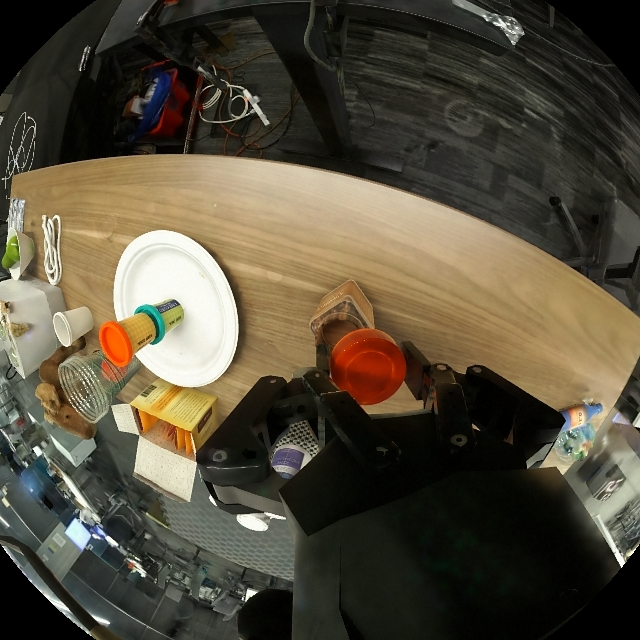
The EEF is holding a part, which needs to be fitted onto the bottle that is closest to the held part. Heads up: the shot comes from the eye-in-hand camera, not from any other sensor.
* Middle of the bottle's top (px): [339, 342]
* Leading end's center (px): [365, 362]
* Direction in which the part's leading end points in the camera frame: [-0.02, -0.27, 0.96]
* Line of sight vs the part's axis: 27°
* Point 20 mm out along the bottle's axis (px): [337, 354]
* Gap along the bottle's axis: 32.8 mm
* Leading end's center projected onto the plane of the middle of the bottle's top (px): [365, 341]
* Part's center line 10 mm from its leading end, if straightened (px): [365, 370]
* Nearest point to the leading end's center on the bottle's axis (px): [335, 363]
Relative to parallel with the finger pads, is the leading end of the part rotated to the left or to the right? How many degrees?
0°
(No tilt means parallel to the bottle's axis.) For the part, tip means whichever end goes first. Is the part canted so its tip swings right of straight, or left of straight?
Left
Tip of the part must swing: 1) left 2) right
2
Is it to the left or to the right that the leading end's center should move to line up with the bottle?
Left
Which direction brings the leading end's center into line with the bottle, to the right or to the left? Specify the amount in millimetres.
Left, 18.6 mm
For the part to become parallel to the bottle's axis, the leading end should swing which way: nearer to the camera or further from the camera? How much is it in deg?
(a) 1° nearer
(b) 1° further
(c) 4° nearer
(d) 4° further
c
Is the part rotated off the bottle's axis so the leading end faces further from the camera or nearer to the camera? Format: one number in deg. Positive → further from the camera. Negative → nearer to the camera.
+4
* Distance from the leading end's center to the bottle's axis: 18.8 mm
